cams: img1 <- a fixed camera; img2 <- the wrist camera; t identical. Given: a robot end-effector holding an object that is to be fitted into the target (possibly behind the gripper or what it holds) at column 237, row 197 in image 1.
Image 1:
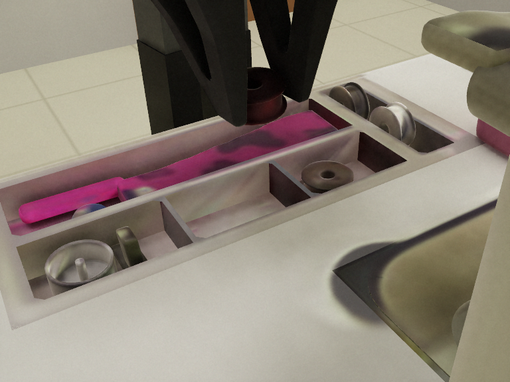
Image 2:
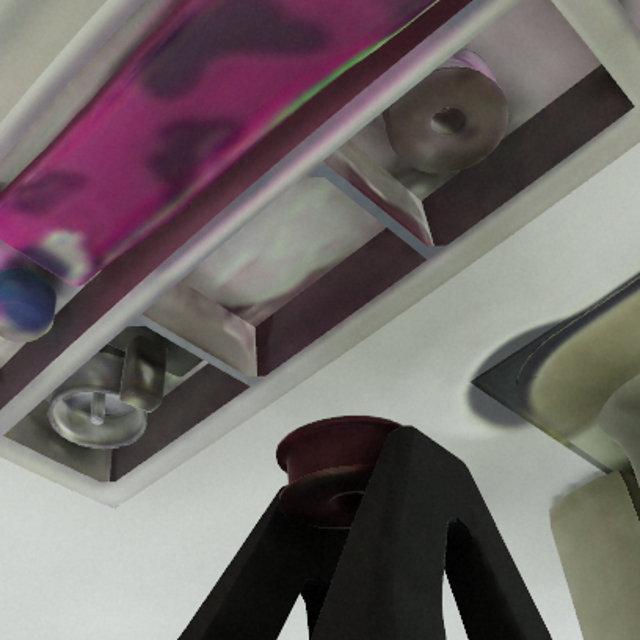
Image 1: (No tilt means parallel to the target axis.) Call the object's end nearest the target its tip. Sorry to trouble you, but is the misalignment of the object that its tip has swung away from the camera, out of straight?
Yes

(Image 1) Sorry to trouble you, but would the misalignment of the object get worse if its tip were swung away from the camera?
Yes

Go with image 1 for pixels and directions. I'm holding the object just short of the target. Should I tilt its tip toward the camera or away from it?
Toward the camera.

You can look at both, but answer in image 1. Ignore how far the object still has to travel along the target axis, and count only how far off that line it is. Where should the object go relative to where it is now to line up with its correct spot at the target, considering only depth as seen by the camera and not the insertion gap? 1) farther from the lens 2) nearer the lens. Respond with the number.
1

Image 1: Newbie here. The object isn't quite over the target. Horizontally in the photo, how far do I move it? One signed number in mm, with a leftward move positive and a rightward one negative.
+7.4 mm

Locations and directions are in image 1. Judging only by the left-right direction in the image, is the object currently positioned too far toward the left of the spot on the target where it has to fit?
No

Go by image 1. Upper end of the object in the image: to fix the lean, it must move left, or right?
right
